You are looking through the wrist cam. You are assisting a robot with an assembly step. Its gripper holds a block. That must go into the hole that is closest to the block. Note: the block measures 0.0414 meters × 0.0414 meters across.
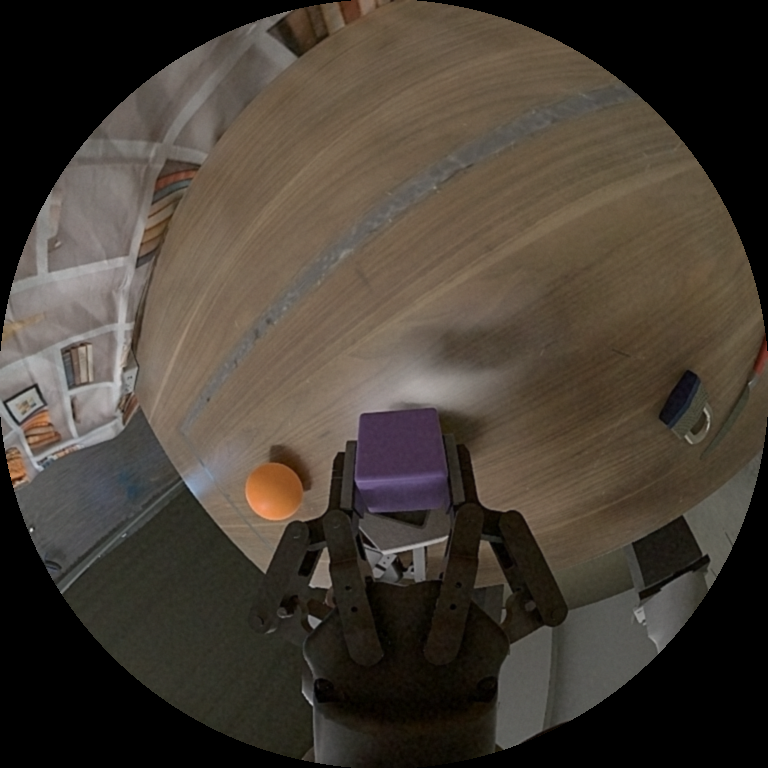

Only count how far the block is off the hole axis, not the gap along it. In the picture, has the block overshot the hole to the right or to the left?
It has overshot to the right.
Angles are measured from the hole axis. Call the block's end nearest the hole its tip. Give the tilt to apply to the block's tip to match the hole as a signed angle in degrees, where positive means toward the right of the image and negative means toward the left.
-2°
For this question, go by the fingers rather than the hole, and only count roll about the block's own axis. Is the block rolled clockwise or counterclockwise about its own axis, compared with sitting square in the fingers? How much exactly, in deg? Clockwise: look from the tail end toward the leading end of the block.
1° counterclockwise
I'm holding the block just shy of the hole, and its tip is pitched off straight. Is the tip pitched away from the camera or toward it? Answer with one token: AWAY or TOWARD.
TOWARD
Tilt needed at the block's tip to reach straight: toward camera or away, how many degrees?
Away, 7°
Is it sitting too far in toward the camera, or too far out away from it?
Too far in toward the camera
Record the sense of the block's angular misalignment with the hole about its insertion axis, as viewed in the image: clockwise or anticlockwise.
anticlockwise
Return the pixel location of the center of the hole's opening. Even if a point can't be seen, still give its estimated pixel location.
(402, 491)
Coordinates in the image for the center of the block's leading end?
(404, 480)
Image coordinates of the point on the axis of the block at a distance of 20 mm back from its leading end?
(402, 463)
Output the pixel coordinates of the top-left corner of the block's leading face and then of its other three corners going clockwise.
(371, 454), (434, 449), (442, 508), (369, 513)
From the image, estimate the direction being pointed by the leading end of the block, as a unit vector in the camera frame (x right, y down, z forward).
[0.12, 0.74, 0.66]
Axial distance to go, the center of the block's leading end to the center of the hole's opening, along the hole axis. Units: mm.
30 mm
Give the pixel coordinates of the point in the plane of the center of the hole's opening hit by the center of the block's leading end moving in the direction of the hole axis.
(404, 494)
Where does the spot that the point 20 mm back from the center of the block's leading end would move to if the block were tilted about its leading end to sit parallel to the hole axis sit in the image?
(403, 467)
